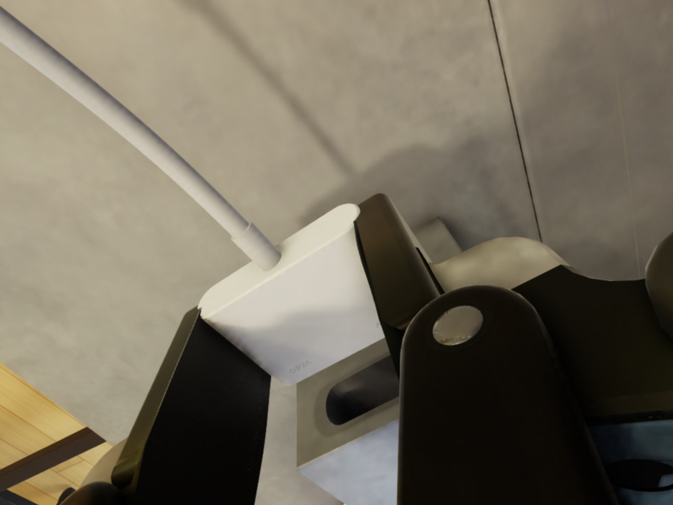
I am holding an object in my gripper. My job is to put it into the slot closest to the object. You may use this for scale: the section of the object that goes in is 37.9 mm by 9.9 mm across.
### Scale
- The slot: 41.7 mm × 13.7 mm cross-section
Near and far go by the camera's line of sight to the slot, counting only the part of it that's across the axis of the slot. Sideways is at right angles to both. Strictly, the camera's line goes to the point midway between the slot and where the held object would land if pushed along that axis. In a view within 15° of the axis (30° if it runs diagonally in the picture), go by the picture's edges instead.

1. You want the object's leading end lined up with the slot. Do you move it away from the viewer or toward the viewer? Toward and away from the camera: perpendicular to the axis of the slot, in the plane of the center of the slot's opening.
away

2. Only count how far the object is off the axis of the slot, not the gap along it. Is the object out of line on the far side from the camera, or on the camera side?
On the camera side, 9 mm.

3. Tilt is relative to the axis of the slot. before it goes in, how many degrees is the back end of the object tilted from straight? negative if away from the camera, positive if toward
+5.1°
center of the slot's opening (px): (389, 377)
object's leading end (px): (349, 341)
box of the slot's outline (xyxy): [325, 329, 461, 425]
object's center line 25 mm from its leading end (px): (278, 271)
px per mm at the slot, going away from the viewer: 2.8
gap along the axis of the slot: 26 mm
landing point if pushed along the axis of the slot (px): (406, 400)
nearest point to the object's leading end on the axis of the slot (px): (334, 320)
